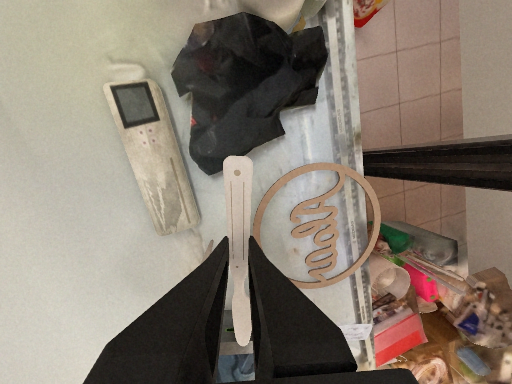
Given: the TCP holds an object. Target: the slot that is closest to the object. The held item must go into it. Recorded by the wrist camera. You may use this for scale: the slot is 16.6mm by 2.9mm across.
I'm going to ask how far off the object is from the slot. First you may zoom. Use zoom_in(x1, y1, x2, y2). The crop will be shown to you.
zoom_in(190, 284, 290, 384)
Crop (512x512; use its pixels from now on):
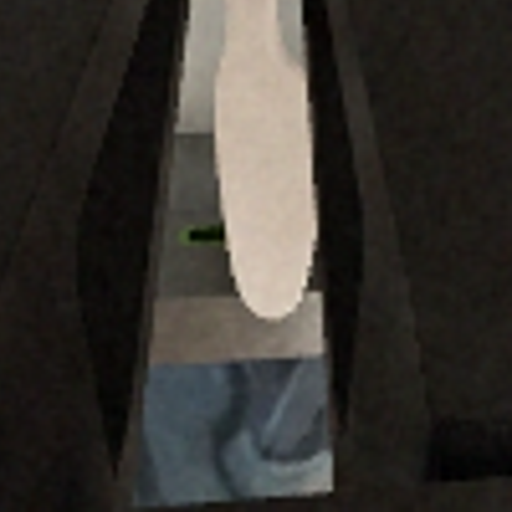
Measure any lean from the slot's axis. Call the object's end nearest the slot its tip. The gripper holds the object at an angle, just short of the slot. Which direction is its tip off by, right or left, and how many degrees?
Right, 3 degrees
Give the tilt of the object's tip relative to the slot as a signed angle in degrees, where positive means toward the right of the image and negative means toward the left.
+3°
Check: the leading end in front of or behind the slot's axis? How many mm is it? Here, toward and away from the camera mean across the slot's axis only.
in front, 17.2 mm
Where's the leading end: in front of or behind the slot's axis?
in front
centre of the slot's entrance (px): (226, 234)
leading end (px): (270, 315)
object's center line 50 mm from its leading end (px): (270, 164)
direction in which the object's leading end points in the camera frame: [-0.03, 0.91, 0.40]
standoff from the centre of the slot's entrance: 8.1 mm
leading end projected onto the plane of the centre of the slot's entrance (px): (268, 336)
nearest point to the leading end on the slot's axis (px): (227, 212)
